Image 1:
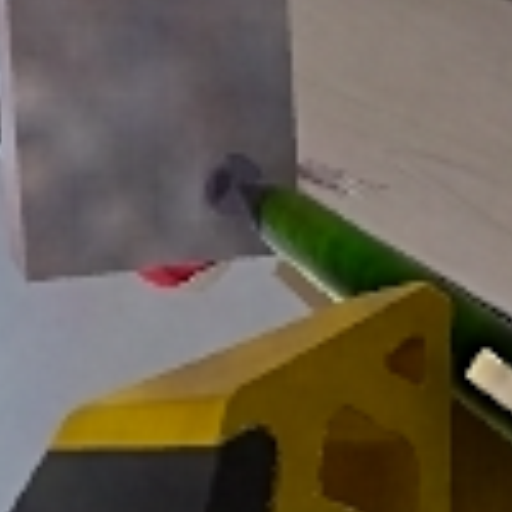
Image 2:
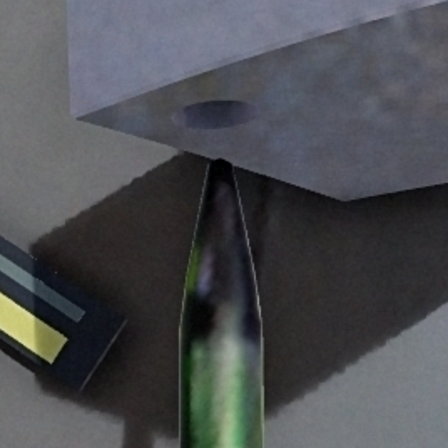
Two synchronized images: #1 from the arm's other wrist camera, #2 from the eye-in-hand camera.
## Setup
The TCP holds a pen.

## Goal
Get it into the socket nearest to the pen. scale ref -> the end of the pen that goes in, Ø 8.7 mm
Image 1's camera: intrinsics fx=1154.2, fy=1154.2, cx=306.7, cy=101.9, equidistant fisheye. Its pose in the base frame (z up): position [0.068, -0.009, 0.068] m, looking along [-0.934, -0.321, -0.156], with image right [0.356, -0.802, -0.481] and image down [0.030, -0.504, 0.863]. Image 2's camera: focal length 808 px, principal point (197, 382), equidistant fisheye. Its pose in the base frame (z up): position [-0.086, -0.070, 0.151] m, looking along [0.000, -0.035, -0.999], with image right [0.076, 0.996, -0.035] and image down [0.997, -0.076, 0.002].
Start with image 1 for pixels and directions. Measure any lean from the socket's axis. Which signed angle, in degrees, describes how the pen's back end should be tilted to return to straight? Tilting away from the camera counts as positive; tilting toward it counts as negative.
-2.8°
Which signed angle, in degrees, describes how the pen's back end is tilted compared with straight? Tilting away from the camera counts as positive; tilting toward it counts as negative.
+2.8°
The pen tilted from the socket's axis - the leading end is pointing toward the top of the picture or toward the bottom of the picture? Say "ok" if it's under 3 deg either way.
Up
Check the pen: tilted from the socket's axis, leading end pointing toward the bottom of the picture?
No
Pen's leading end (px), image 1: (243, 186)
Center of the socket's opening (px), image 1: (233, 185)
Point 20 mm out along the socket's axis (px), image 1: (272, 198)
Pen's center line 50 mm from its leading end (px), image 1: (365, 275)
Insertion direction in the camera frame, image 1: [-0.36, -0.03, 0.93]
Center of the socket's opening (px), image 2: (215, 115)
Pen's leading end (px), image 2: (220, 157)
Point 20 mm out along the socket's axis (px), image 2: (228, 276)
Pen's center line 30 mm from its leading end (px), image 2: (221, 405)
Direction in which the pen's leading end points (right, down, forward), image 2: [0.00, -0.99, 0.10]
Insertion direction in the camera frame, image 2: [-0.08, -1.00, 0.00]
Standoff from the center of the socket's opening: 5.3 mm
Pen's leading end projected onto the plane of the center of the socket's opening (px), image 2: (216, 116)
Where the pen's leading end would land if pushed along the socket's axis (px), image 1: (233, 183)
